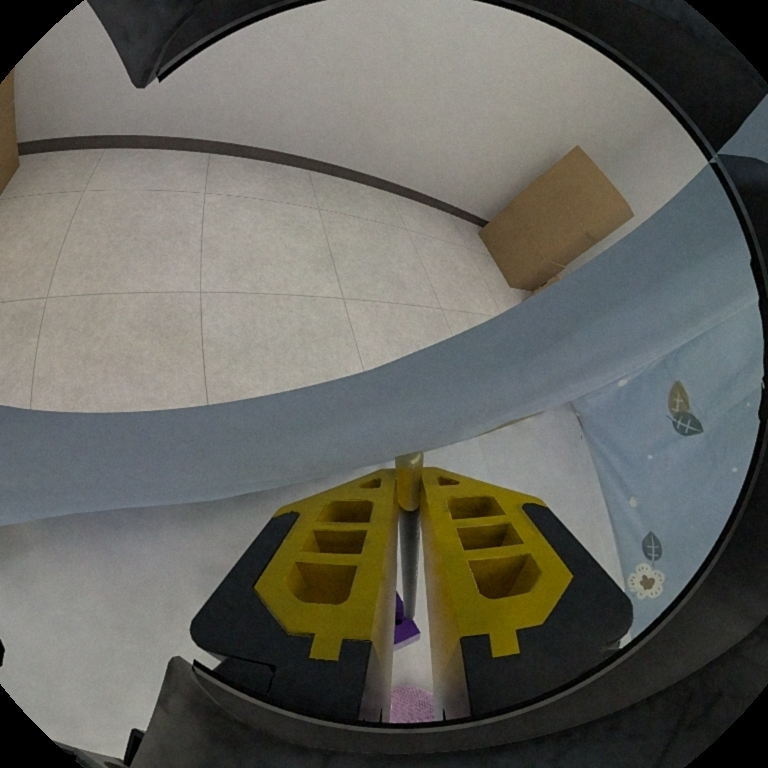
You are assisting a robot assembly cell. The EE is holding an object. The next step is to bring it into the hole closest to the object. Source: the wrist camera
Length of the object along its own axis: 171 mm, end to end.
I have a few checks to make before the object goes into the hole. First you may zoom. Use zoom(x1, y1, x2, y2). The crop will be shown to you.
zoom(370, 570, 470, 670)
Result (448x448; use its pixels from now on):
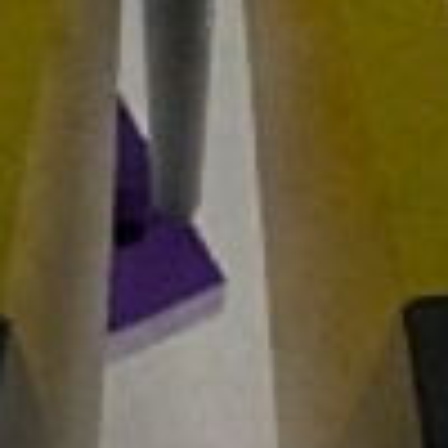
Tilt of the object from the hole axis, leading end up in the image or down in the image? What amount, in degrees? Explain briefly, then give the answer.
Leading end at (176, 202)
50 mm back along its center line: (177, 113)
If it were straight, that would be at (173, 122)
The difference has a component of 9.2 px up in the image
At about 7.64 px/mm, that's 9.2 / 7.64 = 1.2 mm
Its tail end leans asin(1.2 / 50) = 1° that way, so its leading end points down in the image
So: 1° down
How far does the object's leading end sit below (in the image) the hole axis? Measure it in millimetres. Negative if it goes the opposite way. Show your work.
Leading end at (176, 202), hole at (119, 216)
Gap along the axis ≈ 4.0 mm
Pushed straight in, it lands at (177, 207)
Its miss has a component of 7.4 px up in the image
Scale that way ≈ 6.08 px/mm
Offset = 7.4 / 6.08 = 1.2 mm
So: -1.2
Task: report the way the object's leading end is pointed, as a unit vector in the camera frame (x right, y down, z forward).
[0.06, 0.79, 0.61]
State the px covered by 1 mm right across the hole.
6.7
